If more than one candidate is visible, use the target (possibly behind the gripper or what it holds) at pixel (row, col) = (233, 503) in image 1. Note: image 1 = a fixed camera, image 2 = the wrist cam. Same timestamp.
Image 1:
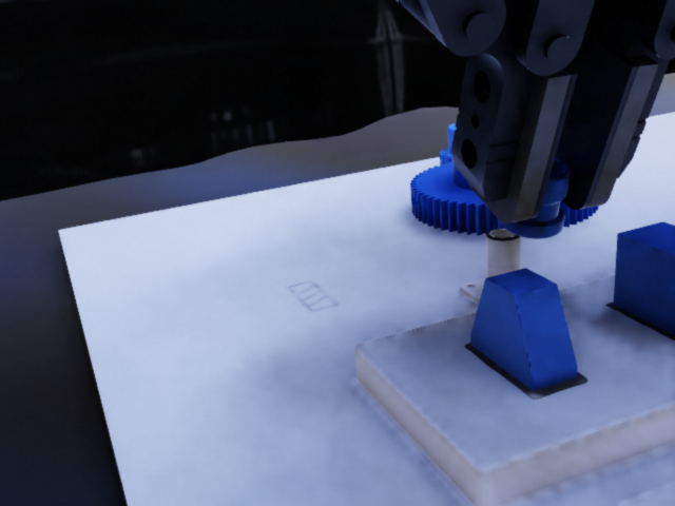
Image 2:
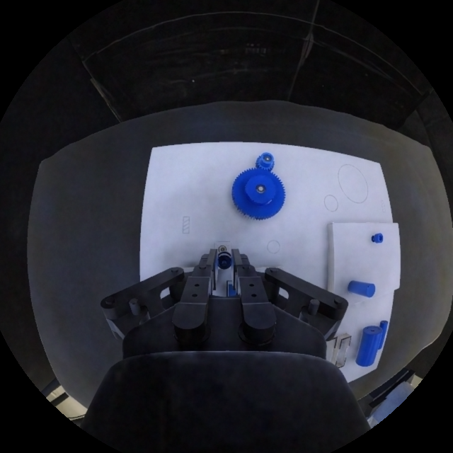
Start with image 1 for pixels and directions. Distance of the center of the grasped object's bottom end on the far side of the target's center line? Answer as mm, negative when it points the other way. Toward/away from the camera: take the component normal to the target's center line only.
-5.9
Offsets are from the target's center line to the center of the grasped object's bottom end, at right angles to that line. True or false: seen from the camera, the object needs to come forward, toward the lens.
False
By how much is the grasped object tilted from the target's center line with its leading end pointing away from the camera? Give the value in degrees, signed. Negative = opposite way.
11
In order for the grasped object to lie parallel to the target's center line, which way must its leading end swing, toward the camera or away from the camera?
toward
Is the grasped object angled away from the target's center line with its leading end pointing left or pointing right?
left
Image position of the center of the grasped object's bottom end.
(531, 224)
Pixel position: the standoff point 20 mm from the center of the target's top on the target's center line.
(502, 154)
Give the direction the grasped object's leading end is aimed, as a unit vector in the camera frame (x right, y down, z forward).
[-0.01, 0.85, 0.53]
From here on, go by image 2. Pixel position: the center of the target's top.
(222, 249)
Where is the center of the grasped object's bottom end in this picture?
(224, 258)
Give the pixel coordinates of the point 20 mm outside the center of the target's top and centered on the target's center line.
(221, 249)
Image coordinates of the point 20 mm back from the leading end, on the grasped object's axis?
(224, 263)
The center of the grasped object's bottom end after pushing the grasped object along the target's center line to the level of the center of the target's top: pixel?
(224, 257)
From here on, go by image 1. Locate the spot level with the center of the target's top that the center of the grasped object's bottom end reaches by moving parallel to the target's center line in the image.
(531, 240)
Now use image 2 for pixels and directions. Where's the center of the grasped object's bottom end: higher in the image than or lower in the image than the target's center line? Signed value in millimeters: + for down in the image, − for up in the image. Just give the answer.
8.5
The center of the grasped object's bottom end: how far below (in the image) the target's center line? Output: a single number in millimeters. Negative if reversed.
8.5
